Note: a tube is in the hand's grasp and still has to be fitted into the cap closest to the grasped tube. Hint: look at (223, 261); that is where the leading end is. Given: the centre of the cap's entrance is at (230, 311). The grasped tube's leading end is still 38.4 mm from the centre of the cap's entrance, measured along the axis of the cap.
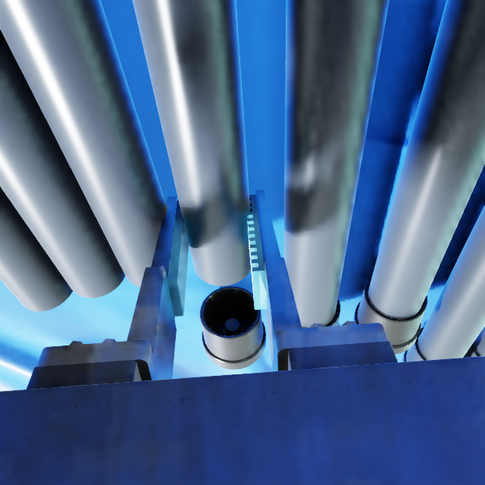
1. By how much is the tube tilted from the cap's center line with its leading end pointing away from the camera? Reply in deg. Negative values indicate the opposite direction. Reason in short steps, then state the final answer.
If it were straight, the tube would be seen about 36° from end-on
It's seen about 36° from end-on
Its back end leans 36 - 36 = 0°
So: 0
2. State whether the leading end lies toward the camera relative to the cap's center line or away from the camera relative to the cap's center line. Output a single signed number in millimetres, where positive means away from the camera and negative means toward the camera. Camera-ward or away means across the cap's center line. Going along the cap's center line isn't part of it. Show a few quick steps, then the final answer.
Leading end at (223, 261), cap at (230, 311)
Gap along the axis ≈ 38.4 mm
Pushed straight in, it lands at (230, 307)
Its miss has a component of 3.1 px away from the camera
Scale that way ≈ 1.83 px/mm
Offset = 3.1 / 1.83 = 1.7 mm
So: 1.7
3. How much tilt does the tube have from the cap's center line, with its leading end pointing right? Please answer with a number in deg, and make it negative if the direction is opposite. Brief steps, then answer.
Leading end at (223, 261)
50 mm back along its center line: (211, 176)
If it were straight, that would be at (210, 176)
The difference has a component of 0.6 px right
At about 2.94 px/mm, that's 0.6 / 2.94 = 0.2 mm
Its back end leans asin(0.2 / 50) = 0° that way
So: 0
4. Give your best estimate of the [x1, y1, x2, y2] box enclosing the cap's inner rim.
[203, 288, 256, 335]
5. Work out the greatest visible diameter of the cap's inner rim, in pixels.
54 px
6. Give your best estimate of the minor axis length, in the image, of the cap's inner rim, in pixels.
46 px
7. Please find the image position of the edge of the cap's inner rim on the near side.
(233, 335)
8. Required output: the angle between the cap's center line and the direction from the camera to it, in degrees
30 degrees
